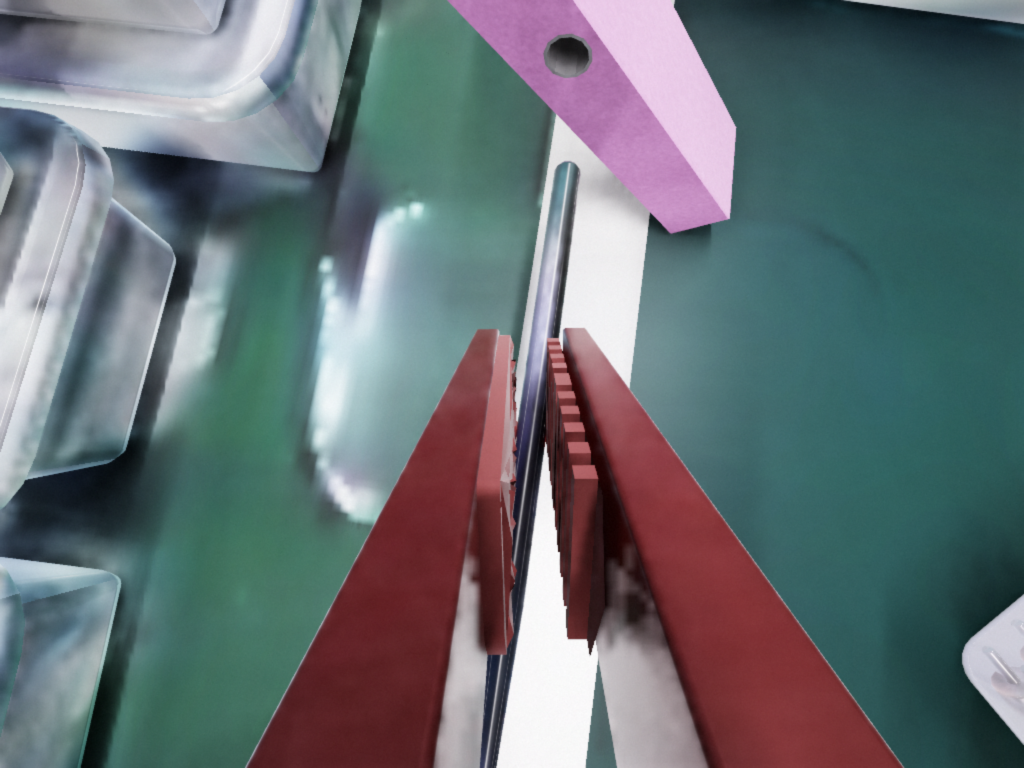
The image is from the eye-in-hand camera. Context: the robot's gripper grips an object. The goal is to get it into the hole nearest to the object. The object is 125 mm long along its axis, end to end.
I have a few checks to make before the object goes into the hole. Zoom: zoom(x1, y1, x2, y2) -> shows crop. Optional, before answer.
zoom(440, 10, 770, 340)
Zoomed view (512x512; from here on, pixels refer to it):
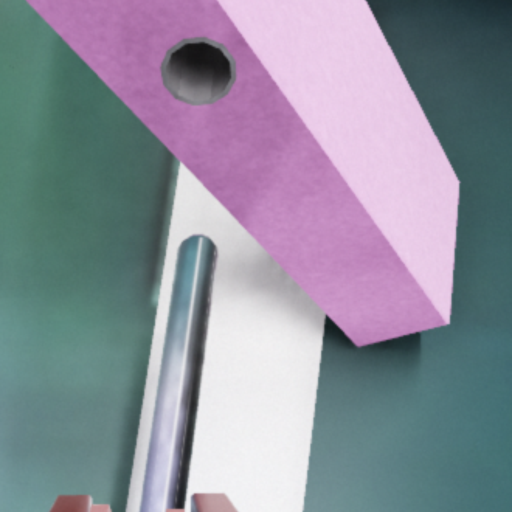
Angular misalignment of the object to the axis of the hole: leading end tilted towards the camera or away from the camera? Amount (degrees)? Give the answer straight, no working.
4 deg away
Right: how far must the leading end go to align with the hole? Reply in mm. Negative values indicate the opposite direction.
-3.3
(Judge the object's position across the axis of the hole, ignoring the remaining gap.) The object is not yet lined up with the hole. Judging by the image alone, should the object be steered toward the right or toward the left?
Toward the left
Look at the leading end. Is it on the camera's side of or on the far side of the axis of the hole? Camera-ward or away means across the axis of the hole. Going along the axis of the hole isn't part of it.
Far side
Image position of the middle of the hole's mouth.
(198, 73)
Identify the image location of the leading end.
(199, 244)
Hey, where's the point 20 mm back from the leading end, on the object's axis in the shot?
(181, 372)
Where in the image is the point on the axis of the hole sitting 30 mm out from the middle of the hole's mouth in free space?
(171, 269)
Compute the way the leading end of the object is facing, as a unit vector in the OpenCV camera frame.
[0.15, -0.96, 0.22]
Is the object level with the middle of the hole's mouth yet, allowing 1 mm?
No
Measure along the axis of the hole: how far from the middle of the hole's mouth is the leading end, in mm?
23.4 mm
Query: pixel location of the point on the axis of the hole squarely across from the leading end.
(177, 224)
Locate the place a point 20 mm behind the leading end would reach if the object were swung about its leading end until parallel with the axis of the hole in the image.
(181, 378)
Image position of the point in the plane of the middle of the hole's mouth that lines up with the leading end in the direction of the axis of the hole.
(218, 97)
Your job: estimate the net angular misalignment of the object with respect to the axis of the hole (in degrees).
4
